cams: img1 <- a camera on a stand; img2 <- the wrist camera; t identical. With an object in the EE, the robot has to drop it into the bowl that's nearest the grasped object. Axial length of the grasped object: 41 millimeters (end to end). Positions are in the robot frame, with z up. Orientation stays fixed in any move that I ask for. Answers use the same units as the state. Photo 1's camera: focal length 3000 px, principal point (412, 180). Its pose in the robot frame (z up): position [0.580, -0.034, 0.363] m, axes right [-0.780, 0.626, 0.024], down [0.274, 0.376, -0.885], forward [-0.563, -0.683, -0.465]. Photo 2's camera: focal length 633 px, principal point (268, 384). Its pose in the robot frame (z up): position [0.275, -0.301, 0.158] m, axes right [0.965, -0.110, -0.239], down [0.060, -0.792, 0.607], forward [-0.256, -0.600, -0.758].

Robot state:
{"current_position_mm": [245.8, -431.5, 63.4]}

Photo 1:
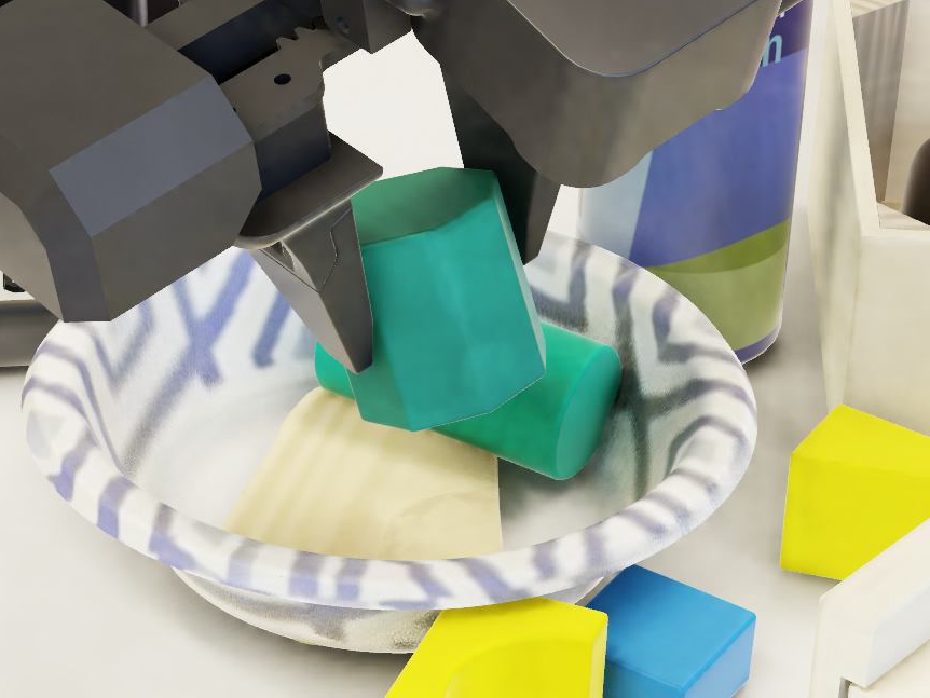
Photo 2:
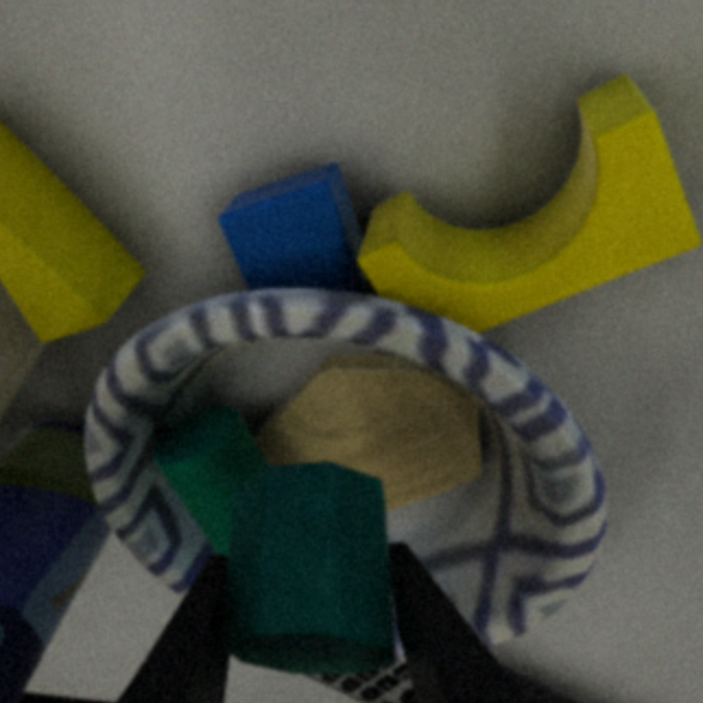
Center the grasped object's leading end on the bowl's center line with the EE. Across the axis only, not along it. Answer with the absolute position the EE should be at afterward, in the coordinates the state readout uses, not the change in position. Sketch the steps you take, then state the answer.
Now at [245.8, -431.5, 63.4]
Move by [-1.4, -21.1, 0.0]
x: 245.8 - 1.4 = 244.4
y: -431.5 - 21.1 = -452.6
z: 63.4 + 0.0 = 63.4
Final answer: [244.4, -452.6, 63.4]
